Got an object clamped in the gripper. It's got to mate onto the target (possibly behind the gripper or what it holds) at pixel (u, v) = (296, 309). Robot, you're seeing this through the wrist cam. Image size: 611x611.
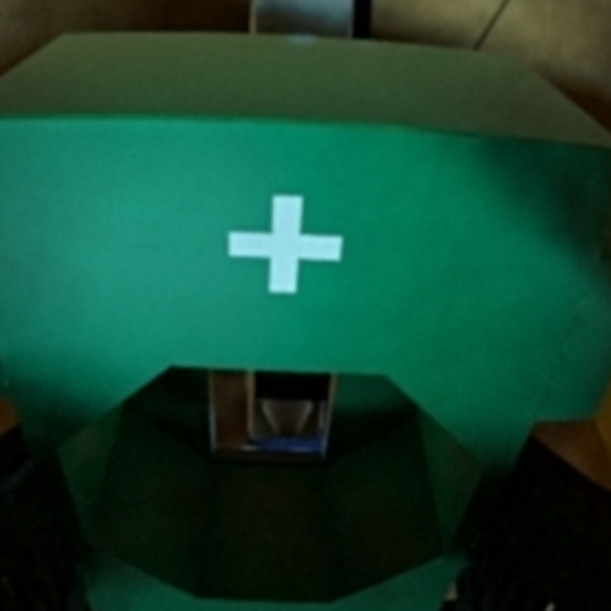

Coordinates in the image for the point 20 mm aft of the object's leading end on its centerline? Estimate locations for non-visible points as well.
[270, 444]
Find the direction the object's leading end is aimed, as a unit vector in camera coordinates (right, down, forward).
[0.01, -0.53, 0.85]
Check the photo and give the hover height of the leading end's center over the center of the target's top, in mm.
7
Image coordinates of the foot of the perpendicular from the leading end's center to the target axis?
[297, 334]
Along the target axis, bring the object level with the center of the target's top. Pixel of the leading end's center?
[273, 324]
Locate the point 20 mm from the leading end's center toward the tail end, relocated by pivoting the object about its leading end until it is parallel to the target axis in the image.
[272, 436]
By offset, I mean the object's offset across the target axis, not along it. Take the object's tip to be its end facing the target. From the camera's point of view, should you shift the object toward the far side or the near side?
The near side
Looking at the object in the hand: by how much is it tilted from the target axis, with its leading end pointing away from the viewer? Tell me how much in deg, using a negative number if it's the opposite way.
-4
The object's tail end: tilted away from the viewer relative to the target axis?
yes
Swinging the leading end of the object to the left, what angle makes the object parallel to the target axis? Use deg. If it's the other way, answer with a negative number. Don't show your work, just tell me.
1
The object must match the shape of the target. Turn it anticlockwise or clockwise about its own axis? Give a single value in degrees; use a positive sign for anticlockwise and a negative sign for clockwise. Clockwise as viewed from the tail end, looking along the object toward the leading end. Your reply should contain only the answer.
1
